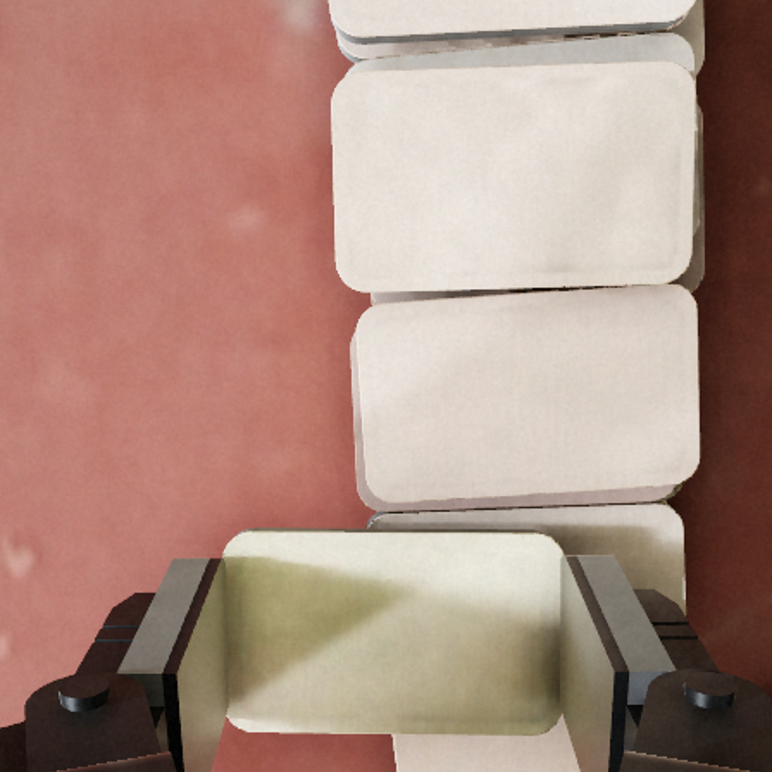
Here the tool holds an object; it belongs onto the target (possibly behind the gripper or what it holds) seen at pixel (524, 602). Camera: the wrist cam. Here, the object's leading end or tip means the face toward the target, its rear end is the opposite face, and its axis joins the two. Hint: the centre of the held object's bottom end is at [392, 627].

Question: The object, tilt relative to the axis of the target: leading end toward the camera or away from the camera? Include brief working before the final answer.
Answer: If it were straight, the object would be seen about 17° from end-on
It's seen about 12° from end-on
Its rear end leans 17 - 12 = 5° toward the camera, so its leading end points away from the camera
=> Away
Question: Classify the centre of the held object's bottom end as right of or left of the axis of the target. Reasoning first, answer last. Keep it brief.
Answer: Leading end at [392, 627], target at [524, 602]
Gap along the axis ≈ 8.6 mm
Pushed straight on, it lands at [392, 610]
Its miss has a component of 130.5 px left
Scale that way ≈ 6.63 px/mm
Offset = 130.5 / 6.63 = 19.7 mm
=> Left
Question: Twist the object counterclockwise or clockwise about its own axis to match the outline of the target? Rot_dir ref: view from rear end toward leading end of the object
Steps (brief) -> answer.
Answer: Across its leading end, its midline runs from [227, 625] to [559, 628]
Matched to the target, that would run from [227, 632] to [559, 621]
So it's rolled about 3° clockwise
=> Counterclockwise
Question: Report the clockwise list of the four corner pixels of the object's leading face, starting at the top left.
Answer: [226, 527], [561, 529], [557, 726], [228, 722]
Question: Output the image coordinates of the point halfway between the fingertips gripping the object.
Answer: [392, 633]
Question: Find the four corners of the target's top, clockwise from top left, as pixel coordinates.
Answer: [360, 513], [686, 501], [684, 689], [368, 699]
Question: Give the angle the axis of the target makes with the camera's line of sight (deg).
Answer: 17 degrees
